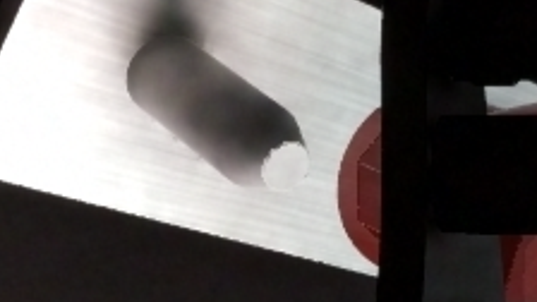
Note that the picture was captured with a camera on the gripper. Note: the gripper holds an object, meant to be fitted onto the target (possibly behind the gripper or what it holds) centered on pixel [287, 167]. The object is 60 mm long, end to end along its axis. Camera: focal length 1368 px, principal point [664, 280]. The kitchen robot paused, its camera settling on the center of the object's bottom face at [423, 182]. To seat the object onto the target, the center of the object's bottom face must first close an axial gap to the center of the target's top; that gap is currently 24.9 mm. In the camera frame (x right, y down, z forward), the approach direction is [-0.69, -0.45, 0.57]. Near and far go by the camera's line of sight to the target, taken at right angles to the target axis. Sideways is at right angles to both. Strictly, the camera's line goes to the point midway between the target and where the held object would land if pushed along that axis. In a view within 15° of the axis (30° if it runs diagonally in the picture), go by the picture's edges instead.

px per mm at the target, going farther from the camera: 5.3
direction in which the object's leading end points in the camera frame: [-0.63, -0.27, 0.73]
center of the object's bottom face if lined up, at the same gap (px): [381, 238]
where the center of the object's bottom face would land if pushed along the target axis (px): [326, 115]

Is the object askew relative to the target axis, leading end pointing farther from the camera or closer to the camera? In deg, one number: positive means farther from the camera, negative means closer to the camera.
13

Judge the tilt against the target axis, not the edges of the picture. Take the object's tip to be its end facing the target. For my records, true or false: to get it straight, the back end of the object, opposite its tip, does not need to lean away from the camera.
False

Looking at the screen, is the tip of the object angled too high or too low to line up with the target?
Too low
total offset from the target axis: 9.8 mm
